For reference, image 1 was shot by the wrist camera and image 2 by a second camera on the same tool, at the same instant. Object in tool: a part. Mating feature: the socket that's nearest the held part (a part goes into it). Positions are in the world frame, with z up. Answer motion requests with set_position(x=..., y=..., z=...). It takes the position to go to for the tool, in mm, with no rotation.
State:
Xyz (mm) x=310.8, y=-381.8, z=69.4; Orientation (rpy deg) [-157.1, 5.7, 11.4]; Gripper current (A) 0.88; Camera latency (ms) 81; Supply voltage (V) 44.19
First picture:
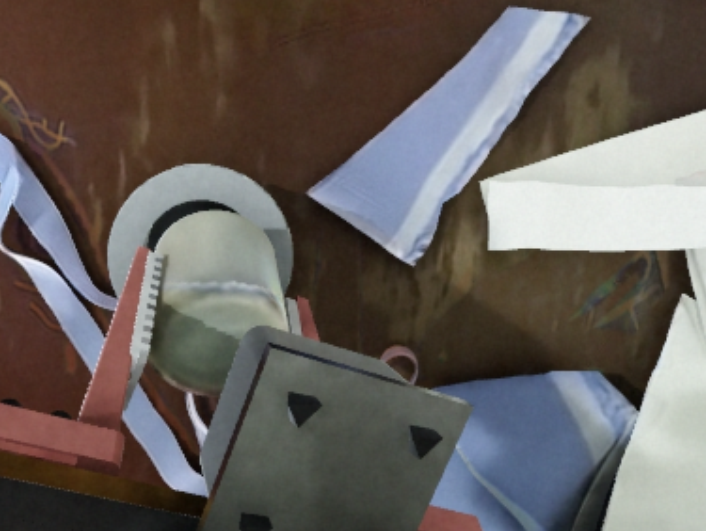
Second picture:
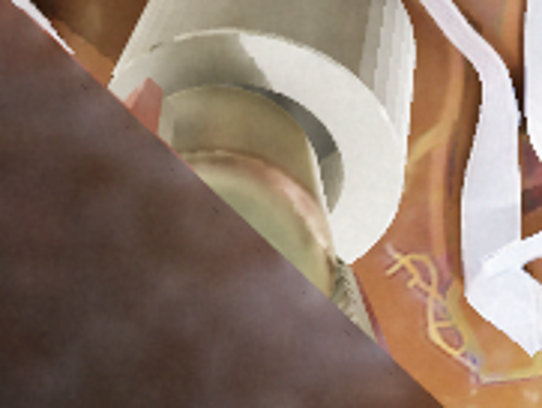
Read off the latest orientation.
[-157.1, 5.7, 11.4]
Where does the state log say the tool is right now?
x=310.8, y=-381.8, z=69.4
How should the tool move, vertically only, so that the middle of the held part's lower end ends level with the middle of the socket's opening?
set_position(x=310.8, y=-381.8, z=62.6)
